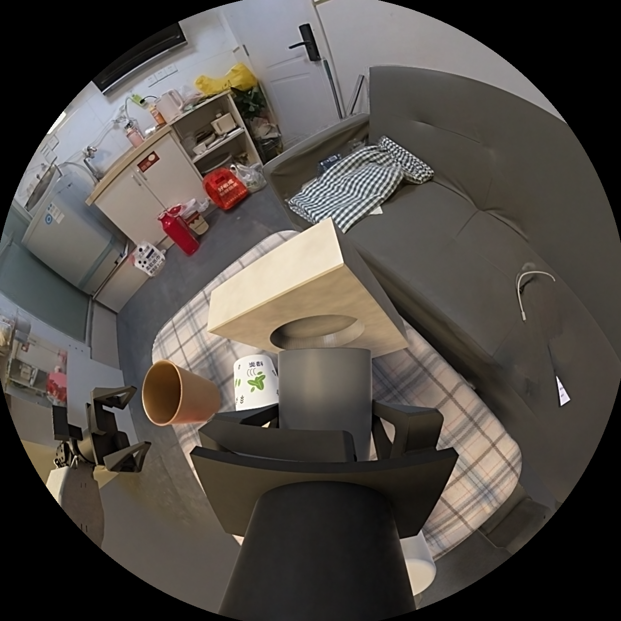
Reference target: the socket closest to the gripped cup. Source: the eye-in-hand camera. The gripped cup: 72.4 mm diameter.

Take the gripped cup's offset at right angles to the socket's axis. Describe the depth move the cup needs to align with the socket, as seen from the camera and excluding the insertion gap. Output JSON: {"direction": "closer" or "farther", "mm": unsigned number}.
{"direction": "closer", "mm": 8}
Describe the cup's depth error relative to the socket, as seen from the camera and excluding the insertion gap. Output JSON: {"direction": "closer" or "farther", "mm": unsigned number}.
{"direction": "farther", "mm": 8}
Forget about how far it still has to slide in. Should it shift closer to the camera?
Yes
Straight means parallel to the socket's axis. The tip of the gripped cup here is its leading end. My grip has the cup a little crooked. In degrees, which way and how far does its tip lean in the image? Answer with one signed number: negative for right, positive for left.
-7°
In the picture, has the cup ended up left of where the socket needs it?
No
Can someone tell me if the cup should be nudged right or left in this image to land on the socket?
It should be nudged left.
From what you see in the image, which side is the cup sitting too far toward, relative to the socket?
The right
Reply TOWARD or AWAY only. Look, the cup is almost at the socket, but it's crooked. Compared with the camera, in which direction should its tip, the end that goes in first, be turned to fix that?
AWAY
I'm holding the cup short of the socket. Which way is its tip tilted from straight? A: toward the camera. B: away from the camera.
A
